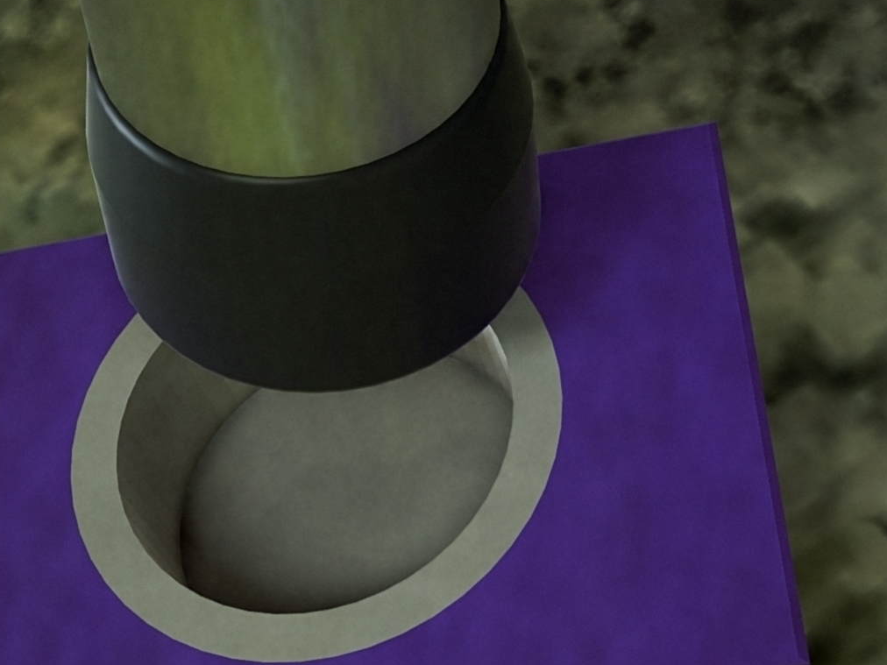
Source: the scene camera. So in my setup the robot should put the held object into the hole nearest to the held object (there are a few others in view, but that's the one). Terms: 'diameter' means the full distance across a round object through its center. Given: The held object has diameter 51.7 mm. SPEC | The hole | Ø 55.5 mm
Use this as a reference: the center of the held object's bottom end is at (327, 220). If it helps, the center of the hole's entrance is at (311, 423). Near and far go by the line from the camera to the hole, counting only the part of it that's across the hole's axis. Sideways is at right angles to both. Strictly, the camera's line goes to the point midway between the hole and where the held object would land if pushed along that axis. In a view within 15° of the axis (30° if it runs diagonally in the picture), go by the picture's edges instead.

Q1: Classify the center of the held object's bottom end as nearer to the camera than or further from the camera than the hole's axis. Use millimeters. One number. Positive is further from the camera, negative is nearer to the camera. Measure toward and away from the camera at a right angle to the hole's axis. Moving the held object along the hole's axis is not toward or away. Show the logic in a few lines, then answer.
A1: Leading end at (327, 220), hole at (311, 423)
Gap along the axis ≈ 33.6 mm
Pushed straight in, it lands at (393, 361)
Its miss has a component of 17.7 px further from the camera
Scale that way ≈ 6.1 px/mm
Offset = 17.7 / 6.1 = 2.9 mm
Answer: 2.9
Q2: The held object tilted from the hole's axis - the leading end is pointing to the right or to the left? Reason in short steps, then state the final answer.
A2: Leading end at (327, 220)
30 mm back along its center line: (300, 46)
If it were straight, that would be at (251, 59)
The difference has a component of 49.3 px to the right
At about 9.31 px/mm, that's 49.3 / 9.31 = 5.3 mm
Its top leans asin(5.3 / 30) = 10° that way, so its leading end points to the left
Answer: Left
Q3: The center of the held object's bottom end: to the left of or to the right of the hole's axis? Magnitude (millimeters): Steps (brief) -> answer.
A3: Leading end at (327, 220), hole at (311, 423)
Gap along the axis ≈ 33.6 mm
Pushed straight in, it lands at (393, 361)
Its miss has a component of 102.2 px to the right
Scale that way ≈ 7.36 px/mm
Offset = 102.2 / 7.36 = 13.9 mm
Answer: Right, 13.9 mm
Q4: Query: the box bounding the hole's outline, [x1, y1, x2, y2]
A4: [116, 252, 511, 614]
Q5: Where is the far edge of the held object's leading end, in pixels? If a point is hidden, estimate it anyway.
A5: (250, 77)
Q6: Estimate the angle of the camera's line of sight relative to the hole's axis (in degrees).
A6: 34°
